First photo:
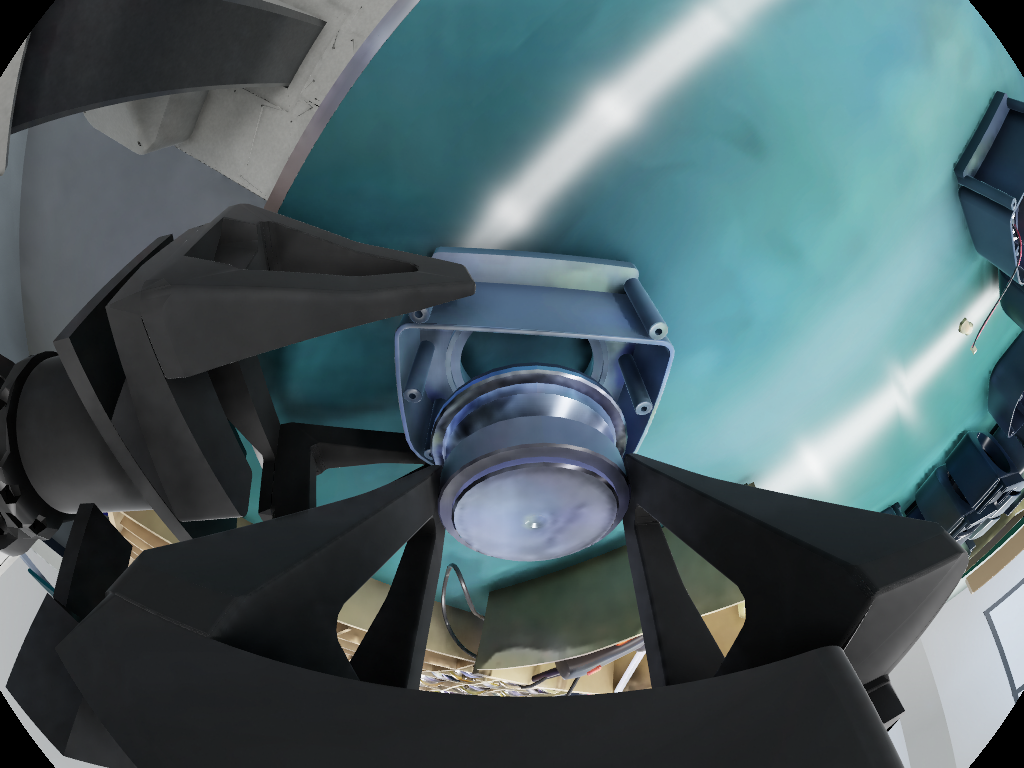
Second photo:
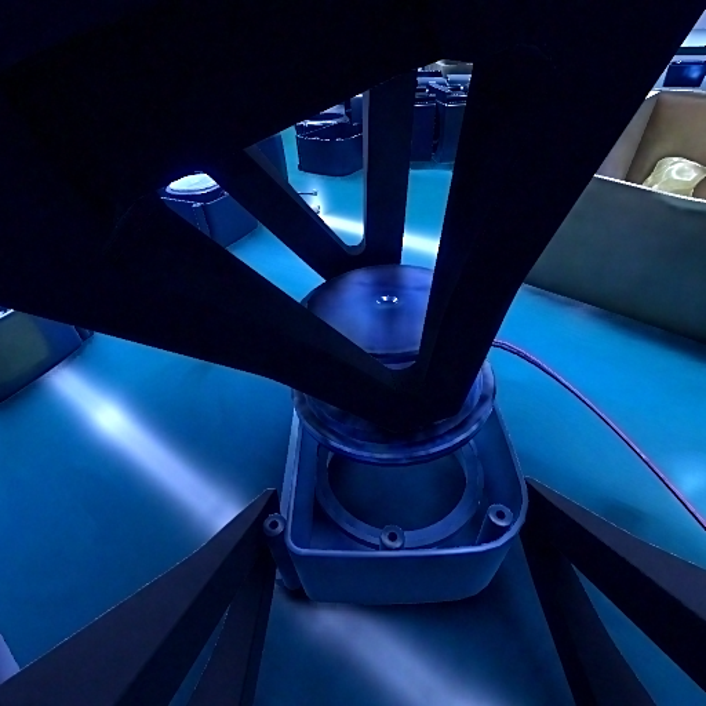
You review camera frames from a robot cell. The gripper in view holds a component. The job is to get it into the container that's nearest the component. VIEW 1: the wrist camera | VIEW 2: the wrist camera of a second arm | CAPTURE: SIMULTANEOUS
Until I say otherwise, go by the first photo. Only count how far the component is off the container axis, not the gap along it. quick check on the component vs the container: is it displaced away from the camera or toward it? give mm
toward the camera, 2.9 mm
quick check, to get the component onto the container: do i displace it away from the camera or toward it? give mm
away from the camera, 2.9 mm
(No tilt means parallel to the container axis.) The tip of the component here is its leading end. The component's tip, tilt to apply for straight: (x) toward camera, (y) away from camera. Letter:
x
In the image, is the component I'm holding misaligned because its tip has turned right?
No
